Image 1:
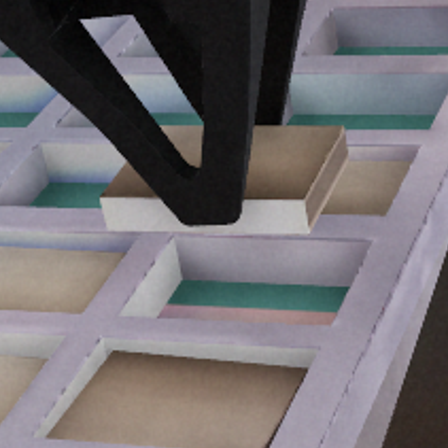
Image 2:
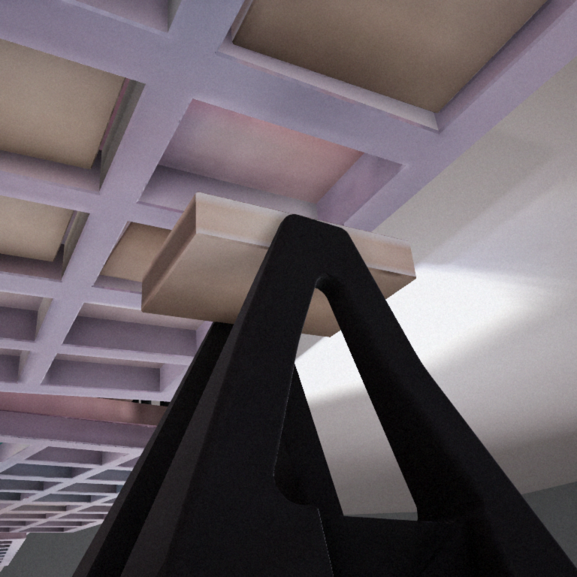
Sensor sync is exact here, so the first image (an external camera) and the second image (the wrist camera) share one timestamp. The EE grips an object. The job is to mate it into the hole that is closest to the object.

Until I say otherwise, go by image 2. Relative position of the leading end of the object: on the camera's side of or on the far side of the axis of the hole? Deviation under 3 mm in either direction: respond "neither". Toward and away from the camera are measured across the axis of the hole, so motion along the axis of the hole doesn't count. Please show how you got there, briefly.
Image 2: leading end at [273, 257], hole at [268, 183]
Image 1: leading end at [230, 195], hole at [247, 277]
Let g be the gap along the axis, d the offset away from image 2's camera, and s the offset to the right in image 2
s ≈ -0.3 mm
In image 2 it looks 17.3 mm out along the axis: 0.8 g + 0.6 d = 17.3
In image 1 it looks 21.0 mm out along the axis: 0.87 g - 0.5 d + 0.05 s = 21.0
Solving: g = 23.1 mm, d = -1.9 mm
Answer: neither

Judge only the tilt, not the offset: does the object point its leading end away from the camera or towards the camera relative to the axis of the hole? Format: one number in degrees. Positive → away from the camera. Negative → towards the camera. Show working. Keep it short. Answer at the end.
If it were straight, the object would be seen about 60° from end-on
It's seen about 61° from end-on
Its back end leans 61 - 60 = 1° away from the camera, so its leading end points towards the camera
Answer: -1

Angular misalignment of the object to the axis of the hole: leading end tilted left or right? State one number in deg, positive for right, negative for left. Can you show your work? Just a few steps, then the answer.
Leading end at [273, 257]
10 mm back along its center line: [276, 296]
If it were straight, that would be at [277, 295]
The difference has a component of 0.7 px left
At about 4.37 px/mm, that's 0.7 / 4.37 = 0.2 mm
Its back end leans asin(0.2 / 10) = 1° that way, so its leading end points right
Answer: +1

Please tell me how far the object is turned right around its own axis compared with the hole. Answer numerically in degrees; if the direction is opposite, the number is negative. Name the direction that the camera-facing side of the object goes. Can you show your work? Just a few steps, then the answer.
Across its leading end, its midline runs from [166, 237] to [365, 275]
Matched to the hole, that would run from [166, 236] to [364, 276]
So it's rolled about 1° left
Answer: -1
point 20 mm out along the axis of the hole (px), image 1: [235, 209]
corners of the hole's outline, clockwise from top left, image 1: [172, 234], [373, 241], [330, 326], [115, 315]
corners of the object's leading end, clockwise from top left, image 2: [196, 189], [410, 240], [326, 304], [141, 274]
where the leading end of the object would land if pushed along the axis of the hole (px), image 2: [266, 179]
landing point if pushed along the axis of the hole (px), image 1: [244, 274]

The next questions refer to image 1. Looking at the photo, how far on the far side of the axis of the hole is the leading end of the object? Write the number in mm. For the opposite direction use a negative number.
+2.0
